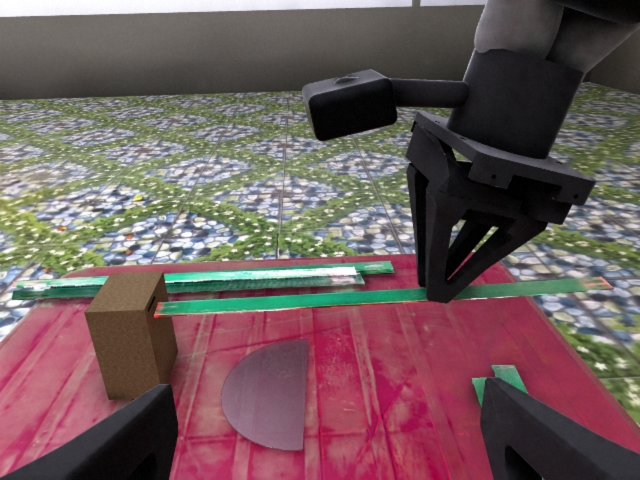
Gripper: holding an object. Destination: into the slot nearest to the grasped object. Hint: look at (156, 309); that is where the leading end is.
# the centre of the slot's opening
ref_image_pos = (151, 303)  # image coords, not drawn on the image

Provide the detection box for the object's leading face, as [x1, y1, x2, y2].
[153, 302, 158, 317]
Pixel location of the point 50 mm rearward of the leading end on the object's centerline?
(238, 304)
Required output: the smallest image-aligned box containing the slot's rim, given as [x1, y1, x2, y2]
[147, 295, 155, 311]
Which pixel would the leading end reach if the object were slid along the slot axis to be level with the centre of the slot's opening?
(151, 309)
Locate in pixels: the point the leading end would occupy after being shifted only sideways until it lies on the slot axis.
(155, 303)
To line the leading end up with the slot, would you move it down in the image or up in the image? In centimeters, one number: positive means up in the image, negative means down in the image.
0.39
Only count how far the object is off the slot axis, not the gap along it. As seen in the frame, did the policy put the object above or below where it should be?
Below
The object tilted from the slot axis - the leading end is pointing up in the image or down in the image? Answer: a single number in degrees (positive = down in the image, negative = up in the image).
1
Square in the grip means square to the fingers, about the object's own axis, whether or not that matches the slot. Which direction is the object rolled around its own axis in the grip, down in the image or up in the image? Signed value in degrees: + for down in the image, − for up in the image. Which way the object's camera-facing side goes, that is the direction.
0
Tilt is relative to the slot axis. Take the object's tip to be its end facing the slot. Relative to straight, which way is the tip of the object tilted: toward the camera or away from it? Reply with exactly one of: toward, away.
toward
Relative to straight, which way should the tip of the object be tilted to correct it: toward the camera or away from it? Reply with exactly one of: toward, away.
away
